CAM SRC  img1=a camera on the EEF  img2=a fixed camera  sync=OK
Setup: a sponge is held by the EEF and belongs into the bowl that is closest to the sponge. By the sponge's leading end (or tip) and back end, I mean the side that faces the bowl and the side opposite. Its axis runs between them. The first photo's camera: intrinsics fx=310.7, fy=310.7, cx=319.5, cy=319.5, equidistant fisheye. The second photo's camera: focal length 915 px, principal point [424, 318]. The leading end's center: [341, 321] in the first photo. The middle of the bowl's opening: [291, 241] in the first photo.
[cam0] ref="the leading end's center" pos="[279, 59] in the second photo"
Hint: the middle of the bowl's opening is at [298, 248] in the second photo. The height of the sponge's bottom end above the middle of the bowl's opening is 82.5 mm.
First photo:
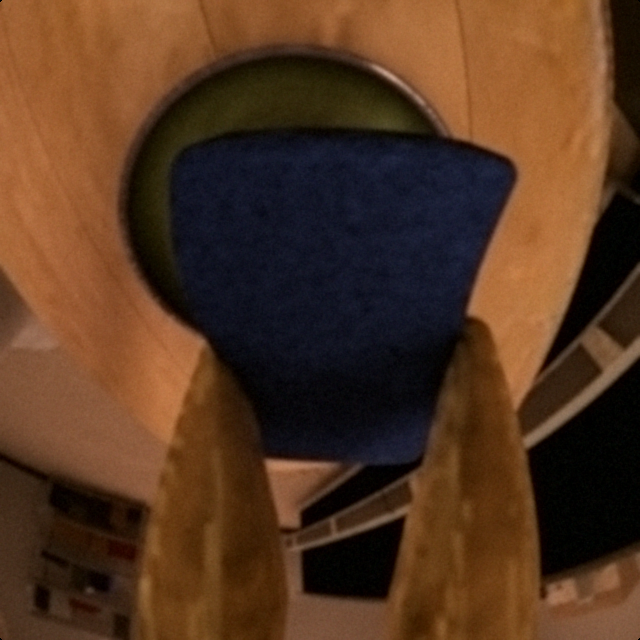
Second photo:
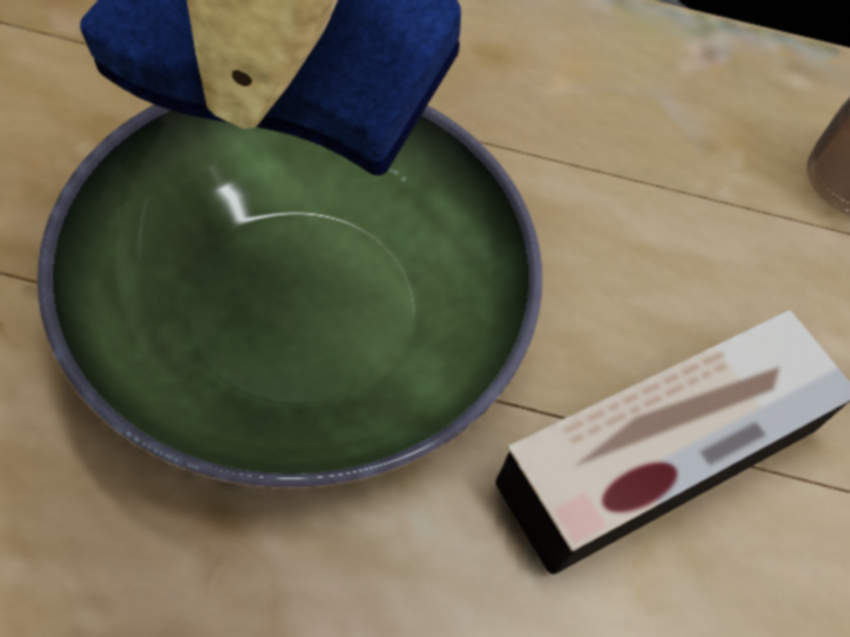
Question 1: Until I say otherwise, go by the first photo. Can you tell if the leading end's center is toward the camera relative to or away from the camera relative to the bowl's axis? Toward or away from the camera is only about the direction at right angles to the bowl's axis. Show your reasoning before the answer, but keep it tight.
The first photo: leading end at [341, 321], bowl at [291, 241]
The second photo: leading end at [279, 59], bowl at [298, 248]
Let g be the gap along the axis, d the offset away from the first photo's camera, and s the offset to the right in the first photo
s ≈ 18.7 mm
In the first photo it looks 23.5 mm out along the axis: 0.48 g + 0.87 d - 0.1 s = 23.5
In the second photo it looks 67.5 mm out along the axis: 0.58 g - 0.4 d + 0.71 s = 67.5
Solving: g = 82.3 mm, d = -16.2 mm
=> Toward
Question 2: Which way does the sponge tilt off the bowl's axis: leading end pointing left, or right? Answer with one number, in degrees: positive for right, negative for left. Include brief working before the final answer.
Leading end at [341, 321]
20 mm back along its center line: [341, 369]
If it were straight, that would be at [348, 372]
The difference has a component of 6.9 px left
At about 3.72 px/mm, that's 6.9 / 3.72 = 1.9 mm
Its back end leans asin(1.9 / 20) = 5° that way, so its leading end points right
=> +5
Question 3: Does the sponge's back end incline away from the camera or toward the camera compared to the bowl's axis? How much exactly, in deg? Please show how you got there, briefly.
Leading end at [341, 321]
20 mm back along its center line: [341, 369]
If it were straight, that would be at [348, 372]
The difference has a component of 3.0 px toward the camera
At about 2.28 px/mm, that's 3.0 / 2.28 = 1.3 mm
Its back end leans asin(1.3 / 20) = 4° that way, so its leading end points away from the camera
=> 4° toward
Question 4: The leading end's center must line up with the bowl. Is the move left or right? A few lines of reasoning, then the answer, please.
Leading end at [341, 321], bowl at [291, 241]
Gap along the axis ≈ 82.5 mm
Pushed straight in, it lands at [324, 213]
Its miss has a component of 34.8 px right
Scale that way ≈ 1.85 px/mm
Offset = 34.8 / 1.85 = 18.8 mm
=> Left
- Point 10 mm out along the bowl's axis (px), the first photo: [290, 250]
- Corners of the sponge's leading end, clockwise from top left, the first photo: [186, 143], [479, 129], [422, 417], [266, 420]
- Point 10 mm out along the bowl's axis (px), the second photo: [298, 234]
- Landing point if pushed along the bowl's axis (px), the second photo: [285, 202]
